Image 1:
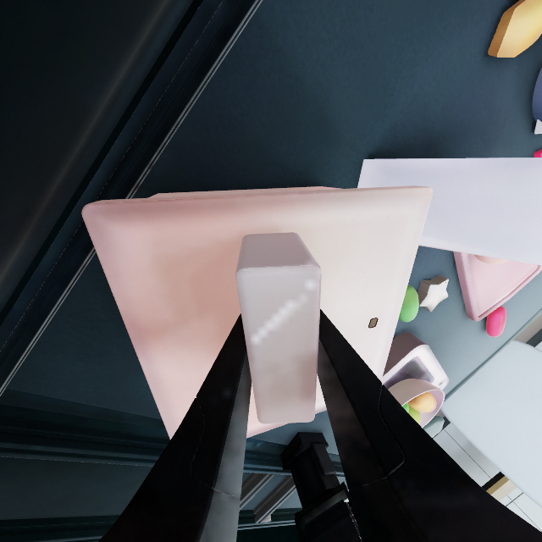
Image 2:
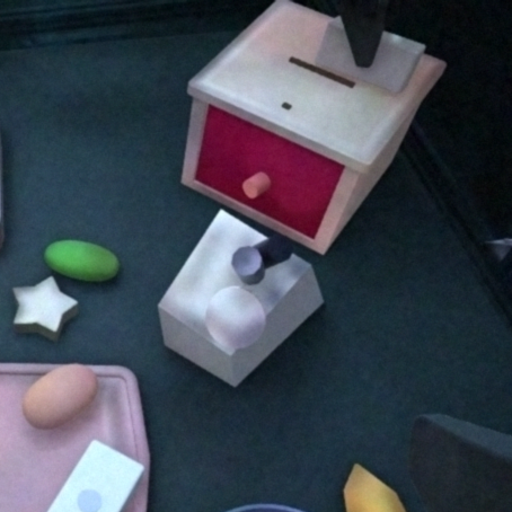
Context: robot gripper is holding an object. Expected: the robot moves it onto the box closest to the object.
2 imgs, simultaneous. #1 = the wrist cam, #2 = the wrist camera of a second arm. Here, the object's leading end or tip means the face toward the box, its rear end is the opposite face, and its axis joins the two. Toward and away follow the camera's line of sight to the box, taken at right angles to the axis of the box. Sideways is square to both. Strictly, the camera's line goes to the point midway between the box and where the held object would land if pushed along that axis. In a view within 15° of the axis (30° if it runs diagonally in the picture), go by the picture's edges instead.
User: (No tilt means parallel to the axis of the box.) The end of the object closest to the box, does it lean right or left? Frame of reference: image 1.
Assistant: It leans right.

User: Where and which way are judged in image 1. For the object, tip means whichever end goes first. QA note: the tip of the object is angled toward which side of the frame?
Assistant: Right

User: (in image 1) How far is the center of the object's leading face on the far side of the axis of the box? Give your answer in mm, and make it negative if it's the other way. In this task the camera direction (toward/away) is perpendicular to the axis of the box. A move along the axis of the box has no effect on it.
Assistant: -30.7

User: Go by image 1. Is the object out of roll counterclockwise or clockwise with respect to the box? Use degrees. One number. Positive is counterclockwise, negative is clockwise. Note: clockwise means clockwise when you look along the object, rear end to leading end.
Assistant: 2

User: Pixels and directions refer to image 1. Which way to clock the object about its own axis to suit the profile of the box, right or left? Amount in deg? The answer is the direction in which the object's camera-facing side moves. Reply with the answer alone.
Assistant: right, 2°
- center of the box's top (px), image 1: (294, 340)
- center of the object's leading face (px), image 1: (275, 306)
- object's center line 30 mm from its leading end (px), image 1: (280, 357)
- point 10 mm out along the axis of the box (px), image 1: (302, 353)
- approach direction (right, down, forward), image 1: [-0.30, -0.40, 0.87]
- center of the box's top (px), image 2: (319, 72)
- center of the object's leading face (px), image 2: (360, 74)
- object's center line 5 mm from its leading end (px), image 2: (362, 68)
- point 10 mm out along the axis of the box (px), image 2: (322, 61)
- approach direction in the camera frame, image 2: [0.00, 0.55, 0.84]
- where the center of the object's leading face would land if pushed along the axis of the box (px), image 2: (358, 78)
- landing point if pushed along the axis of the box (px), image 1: (272, 301)

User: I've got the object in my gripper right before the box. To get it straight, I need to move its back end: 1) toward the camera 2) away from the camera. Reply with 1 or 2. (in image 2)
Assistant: 1

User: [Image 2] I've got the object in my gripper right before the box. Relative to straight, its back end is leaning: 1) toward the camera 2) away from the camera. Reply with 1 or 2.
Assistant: 2
